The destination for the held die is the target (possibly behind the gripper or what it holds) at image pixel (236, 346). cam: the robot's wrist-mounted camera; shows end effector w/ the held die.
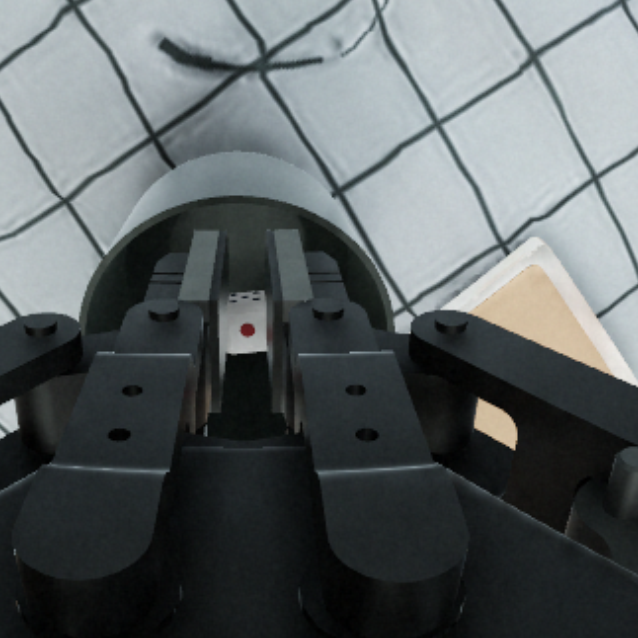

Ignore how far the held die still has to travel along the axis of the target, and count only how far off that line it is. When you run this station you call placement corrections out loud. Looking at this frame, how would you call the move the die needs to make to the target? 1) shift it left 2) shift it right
1
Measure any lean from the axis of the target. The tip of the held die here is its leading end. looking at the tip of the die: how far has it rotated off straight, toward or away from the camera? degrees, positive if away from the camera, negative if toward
+9°
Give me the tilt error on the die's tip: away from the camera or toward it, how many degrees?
Away from the camera, 9°
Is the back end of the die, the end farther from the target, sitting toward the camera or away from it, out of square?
Toward the camera
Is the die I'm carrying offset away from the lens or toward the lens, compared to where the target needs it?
It's offset toward the lens.
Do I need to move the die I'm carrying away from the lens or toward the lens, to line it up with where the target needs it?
I need to move it away from the lens.
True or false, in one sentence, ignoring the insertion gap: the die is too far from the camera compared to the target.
False, it is not too far from the camera.
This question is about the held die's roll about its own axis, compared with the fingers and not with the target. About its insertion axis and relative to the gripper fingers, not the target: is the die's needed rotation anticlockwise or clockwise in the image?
clockwise
